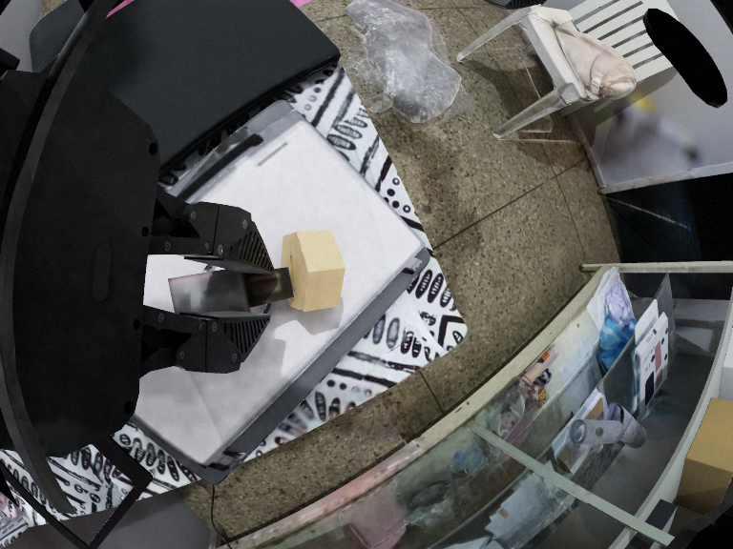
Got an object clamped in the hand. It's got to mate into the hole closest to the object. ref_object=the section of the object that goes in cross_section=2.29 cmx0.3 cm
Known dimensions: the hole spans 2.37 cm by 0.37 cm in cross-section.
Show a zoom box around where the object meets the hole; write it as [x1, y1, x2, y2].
[160, 180, 300, 320]
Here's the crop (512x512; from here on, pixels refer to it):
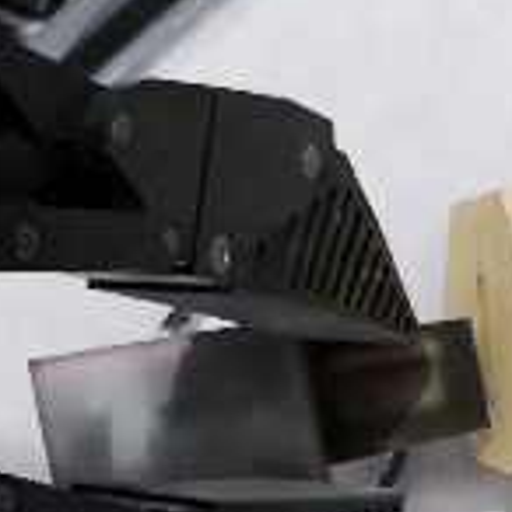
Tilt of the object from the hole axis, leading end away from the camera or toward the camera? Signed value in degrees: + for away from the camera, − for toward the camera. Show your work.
If it were straight, the object would be seen about 72° from end-on
It's seen about 65° from end-on
Its back end leans 72 - 65 = 7° toward the camera, so its leading end points away from the camera
=> +7
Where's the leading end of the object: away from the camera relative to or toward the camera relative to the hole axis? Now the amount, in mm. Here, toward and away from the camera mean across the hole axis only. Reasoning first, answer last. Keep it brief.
Leading end at (480, 372), hole at (485, 334)
Gap along the axis ≈ 1.4 mm
Pushed straight in, it lands at (487, 371)
Its miss has a component of 2.6 px away from the camera
Scale that way ≈ 1.59 px/mm
Offset = 2.6 / 1.59 = 1.6 mm
=> away, 1.6 mm
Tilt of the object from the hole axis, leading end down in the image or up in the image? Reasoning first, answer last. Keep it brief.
Leading end at (480, 372)
50 mm back along its center line: (237, 419)
If it were straight, that would be at (230, 403)
The difference has a component of 16.4 px down in the image
At about 5.48 px/mm, that's 16.4 / 5.48 = 3.0 mm
Its back end leans asin(3.0 / 50) = 3° that way, so its leading end points up in the image
=> up
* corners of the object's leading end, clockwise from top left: (470, 316), (476, 316), (491, 427), (485, 426)
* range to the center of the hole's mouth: 23.3 cm
